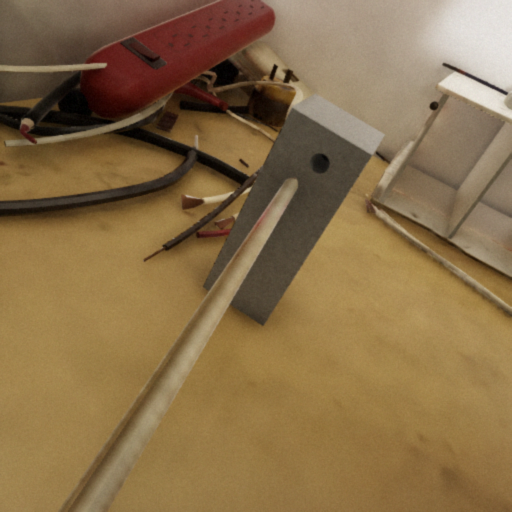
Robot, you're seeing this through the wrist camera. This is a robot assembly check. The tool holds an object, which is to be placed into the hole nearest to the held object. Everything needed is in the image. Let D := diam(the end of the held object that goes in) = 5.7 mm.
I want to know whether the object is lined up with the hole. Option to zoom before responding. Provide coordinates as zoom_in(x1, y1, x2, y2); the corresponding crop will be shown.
zoom_in(240, 120, 340, 220)
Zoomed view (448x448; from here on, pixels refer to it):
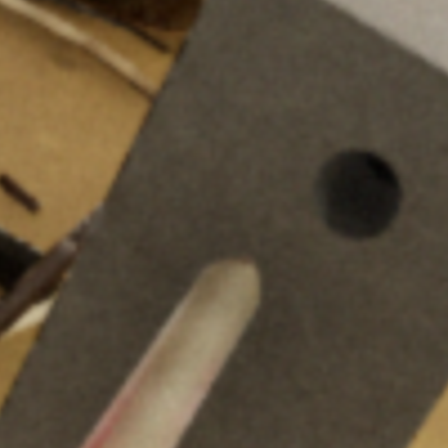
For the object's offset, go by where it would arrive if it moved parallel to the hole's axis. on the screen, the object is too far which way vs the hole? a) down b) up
a
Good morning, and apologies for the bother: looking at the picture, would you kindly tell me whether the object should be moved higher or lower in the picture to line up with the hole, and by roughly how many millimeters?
Higher, by 5.2 mm
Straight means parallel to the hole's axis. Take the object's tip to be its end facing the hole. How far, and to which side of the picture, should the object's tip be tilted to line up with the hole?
5.8° to the right
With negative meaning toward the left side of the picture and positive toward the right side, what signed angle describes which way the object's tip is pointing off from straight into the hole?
-5.8°
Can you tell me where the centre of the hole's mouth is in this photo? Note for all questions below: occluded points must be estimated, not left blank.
[356, 195]
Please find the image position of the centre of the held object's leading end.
[245, 265]
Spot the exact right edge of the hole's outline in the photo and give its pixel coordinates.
[401, 200]
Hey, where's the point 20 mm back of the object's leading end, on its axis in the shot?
[200, 336]
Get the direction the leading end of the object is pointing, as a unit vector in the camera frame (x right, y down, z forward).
[0.26, -0.44, 0.86]
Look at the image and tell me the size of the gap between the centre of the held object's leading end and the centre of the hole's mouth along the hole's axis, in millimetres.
7.9 mm
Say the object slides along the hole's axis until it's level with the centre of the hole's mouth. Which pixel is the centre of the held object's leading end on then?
[269, 241]
